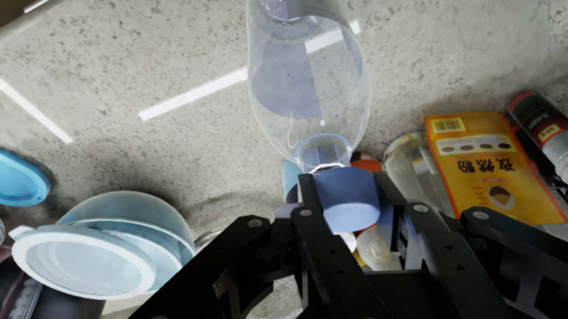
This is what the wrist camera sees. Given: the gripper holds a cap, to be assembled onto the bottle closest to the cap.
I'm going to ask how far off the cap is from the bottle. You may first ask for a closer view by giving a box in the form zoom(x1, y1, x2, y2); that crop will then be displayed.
zoom(280, 130, 420, 270)
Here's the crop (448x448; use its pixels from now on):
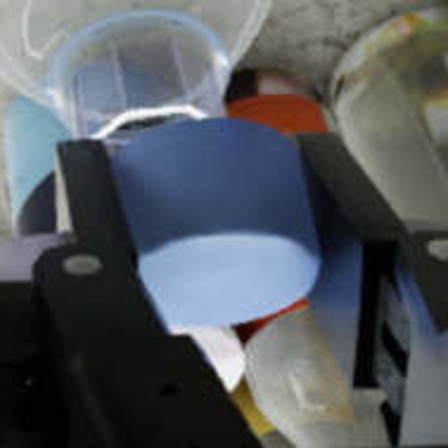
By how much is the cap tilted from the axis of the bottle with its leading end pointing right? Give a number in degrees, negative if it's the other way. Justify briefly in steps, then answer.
Leading end at (199, 174)
10 mm back along its center line: (208, 232)
If it were straight, that would be at (212, 227)
The difference has a component of 5.1 px left
At about 6.98 px/mm, that's 5.1 / 6.98 = 0.7 mm
Its tail end leans asin(0.7 / 10) = 4° that way, so its leading end points right
=> 4
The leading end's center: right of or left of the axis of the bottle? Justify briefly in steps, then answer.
Leading end at (199, 174), bottle at (155, 159)
Gap along the axis ≈ 4.7 mm
Pushed straight on, it lands at (193, 151)
Its miss has a component of 38.9 px right
Scale that way ≈ 6.54 px/mm
Offset = 38.9 / 6.54 = 5.9 mm
=> right
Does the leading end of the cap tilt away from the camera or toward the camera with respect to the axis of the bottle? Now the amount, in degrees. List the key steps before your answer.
Leading end at (199, 174)
10 mm back along its center line: (208, 232)
If it were straight, that would be at (212, 227)
The difference has a component of 4.6 px away from the camera
At about 4.08 px/mm, that's 4.6 / 4.08 = 1.1 mm
Its tail end leans asin(1.1 / 10) = 6° that way, so its leading end points toward the camera
=> toward, 6°
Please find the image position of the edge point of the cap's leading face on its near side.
(186, 118)
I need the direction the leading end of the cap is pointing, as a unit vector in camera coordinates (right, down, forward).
[-0.03, -0.79, 0.61]
